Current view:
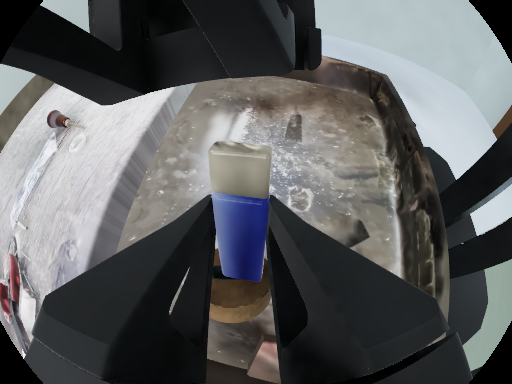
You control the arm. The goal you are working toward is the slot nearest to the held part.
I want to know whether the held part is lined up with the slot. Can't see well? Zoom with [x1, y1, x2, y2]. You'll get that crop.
[140, 120, 360, 340]
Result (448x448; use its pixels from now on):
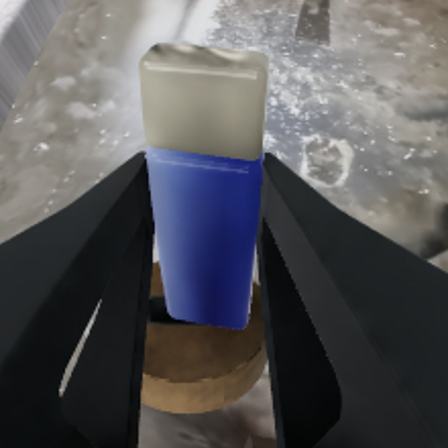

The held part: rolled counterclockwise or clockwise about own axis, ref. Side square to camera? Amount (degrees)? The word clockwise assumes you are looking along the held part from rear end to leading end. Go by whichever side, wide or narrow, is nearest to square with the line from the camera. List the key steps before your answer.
Across its leading end, its midline runs from (171, 306) to (247, 319)
Square to the camera, that would run from (170, 312) to (247, 312)
So it's rolled about 12° clockwise
Final answer: 12° clockwise

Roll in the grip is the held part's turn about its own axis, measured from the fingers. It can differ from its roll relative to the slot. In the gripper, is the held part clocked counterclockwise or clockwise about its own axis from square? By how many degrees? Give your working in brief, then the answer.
Across its leading end, its midline runs from (171, 306) to (247, 319)
Square in the fingers, that would run from (170, 312) to (247, 312)
So it's rolled about 12° clockwise
Final answer: 12° clockwise

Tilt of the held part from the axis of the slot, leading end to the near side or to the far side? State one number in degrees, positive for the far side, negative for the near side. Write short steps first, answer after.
If it were straight, the held part would be seen about 43° from end-on
It's seen about 33° from end-on
Its rear end leans 43 - 33 = 10° to the near side, so its leading end points to the far side
Final answer: 10

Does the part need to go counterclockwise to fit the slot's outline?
Yes

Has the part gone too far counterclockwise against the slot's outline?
No

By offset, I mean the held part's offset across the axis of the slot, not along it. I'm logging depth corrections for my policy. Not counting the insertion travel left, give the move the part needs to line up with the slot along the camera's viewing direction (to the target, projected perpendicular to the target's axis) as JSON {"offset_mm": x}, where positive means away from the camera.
{"offset_mm": 7.1}

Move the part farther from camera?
Yes
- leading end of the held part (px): (208, 313)
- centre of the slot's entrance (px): (184, 310)
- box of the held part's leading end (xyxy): [170, 294, 248, 332]
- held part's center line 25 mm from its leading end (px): (208, 260)
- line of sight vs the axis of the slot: 44°
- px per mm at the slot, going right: 3.1
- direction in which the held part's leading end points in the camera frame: [-0.05, 0.83, 0.55]
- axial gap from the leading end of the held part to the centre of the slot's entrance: 5.9 mm
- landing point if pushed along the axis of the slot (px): (209, 325)
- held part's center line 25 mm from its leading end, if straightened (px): (207, 248)
